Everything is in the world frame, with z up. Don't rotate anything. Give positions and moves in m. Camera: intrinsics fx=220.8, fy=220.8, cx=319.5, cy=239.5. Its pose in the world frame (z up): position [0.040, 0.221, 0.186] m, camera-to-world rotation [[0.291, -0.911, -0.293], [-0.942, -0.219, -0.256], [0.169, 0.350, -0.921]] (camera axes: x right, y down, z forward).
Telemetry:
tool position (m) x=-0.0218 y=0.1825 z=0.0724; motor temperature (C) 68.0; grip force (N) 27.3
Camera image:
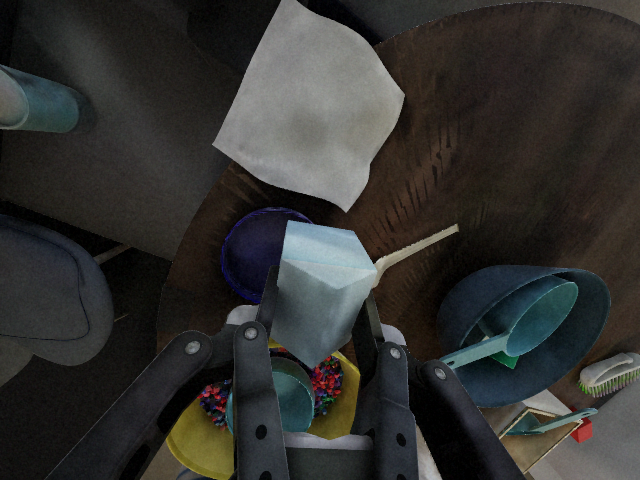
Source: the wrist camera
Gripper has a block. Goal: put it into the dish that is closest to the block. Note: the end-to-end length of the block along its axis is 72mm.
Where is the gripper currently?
x=-0.0218 y=0.1825 z=0.0724
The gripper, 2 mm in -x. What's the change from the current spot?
x=-0.0020 y=0.0000 z=0.0000
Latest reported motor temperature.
68.0 C
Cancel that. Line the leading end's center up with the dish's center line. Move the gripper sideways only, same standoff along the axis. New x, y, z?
x=-0.0466 y=0.2059 z=0.0724
